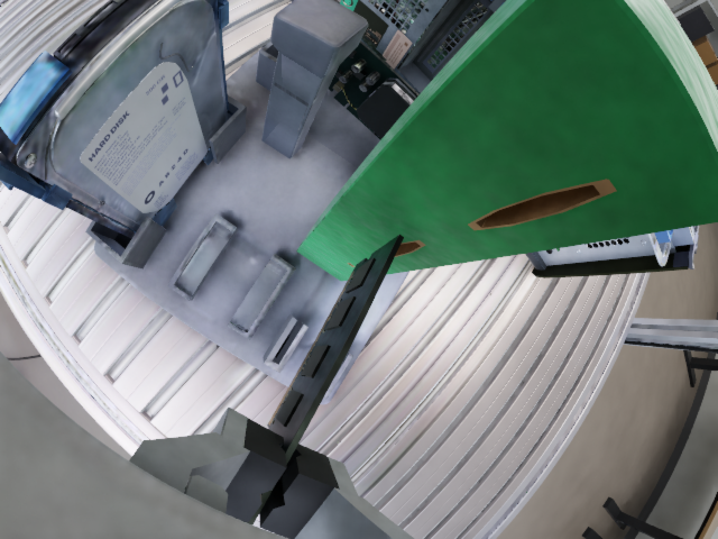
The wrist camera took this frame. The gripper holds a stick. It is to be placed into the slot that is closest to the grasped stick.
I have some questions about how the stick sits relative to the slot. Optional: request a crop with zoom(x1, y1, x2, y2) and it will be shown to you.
zoom(140, 130, 490, 480)
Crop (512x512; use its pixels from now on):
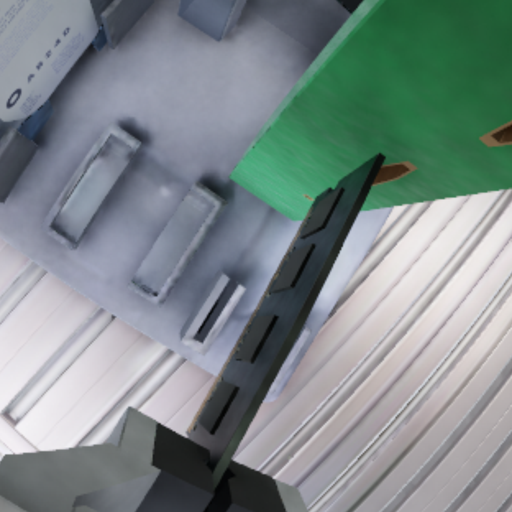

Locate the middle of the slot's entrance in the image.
[376, 176]

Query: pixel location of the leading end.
[346, 178]

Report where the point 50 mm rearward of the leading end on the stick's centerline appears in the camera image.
[229, 397]

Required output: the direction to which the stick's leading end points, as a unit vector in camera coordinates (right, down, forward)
[0.44, -0.80, 0.42]

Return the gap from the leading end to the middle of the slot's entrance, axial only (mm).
8.1 mm

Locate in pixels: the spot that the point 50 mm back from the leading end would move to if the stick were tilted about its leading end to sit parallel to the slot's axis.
[218, 384]

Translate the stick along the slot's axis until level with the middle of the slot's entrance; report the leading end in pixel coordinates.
[365, 148]

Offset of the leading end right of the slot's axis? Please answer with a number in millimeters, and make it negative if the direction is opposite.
-5.5

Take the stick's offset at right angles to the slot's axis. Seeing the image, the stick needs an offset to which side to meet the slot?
The right

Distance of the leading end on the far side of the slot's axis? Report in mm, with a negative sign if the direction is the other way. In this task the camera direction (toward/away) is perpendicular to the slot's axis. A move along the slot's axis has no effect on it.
-12.3

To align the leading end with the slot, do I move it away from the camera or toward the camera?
away

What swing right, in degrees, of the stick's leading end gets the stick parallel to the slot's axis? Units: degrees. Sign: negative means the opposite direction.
4

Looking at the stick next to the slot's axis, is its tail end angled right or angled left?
right

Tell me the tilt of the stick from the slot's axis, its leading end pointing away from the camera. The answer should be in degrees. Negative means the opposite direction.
13
